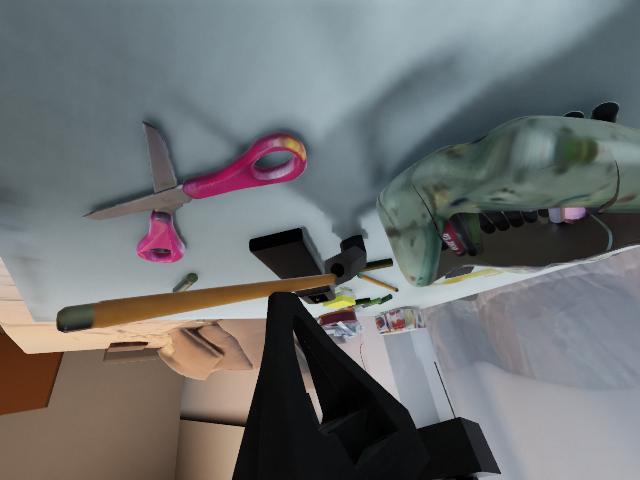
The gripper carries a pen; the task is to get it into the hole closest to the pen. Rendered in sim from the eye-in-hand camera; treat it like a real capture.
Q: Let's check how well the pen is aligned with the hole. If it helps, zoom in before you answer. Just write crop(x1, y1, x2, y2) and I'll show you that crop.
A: crop(280, 250, 380, 350)
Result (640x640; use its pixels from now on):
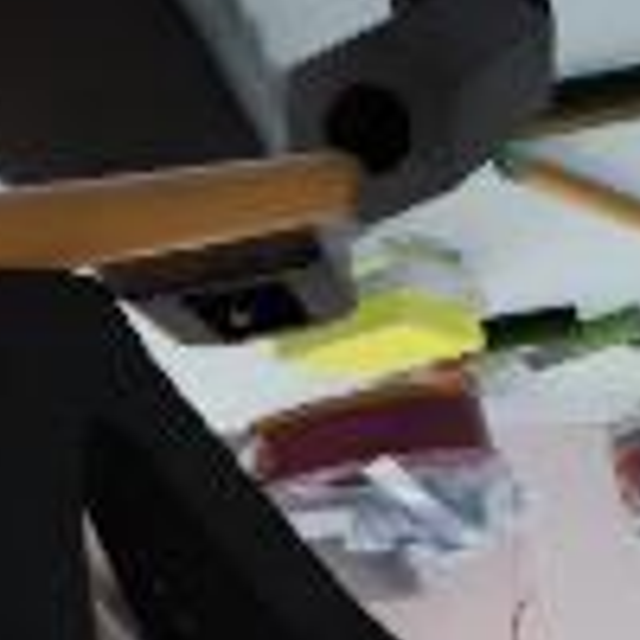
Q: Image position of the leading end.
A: [343, 183]
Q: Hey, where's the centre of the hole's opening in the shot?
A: [366, 129]
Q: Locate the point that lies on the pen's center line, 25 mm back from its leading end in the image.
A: [214, 203]
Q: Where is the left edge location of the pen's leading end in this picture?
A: [314, 178]
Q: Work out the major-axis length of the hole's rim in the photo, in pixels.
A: 99 px
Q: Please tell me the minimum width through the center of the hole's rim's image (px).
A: 86 px
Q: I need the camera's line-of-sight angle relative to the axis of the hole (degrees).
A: 27 degrees
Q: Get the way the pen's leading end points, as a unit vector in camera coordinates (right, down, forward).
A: [0.55, 0.06, 0.83]
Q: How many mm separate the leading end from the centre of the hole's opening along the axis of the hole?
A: 10.6 mm
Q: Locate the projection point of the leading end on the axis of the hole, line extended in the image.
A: [330, 153]
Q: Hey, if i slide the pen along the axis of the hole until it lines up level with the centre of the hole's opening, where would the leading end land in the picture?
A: [379, 158]
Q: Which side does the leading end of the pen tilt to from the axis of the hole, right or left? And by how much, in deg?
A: right, 8 degrees
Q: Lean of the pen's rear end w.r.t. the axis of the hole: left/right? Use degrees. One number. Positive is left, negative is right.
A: 8
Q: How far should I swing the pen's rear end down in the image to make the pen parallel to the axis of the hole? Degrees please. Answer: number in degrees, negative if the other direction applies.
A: 10
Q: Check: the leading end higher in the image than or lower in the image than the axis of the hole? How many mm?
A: lower, 3.3 mm
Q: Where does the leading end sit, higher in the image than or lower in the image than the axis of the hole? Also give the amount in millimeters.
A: lower, 3.3 mm
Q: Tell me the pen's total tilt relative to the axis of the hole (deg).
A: 13 degrees
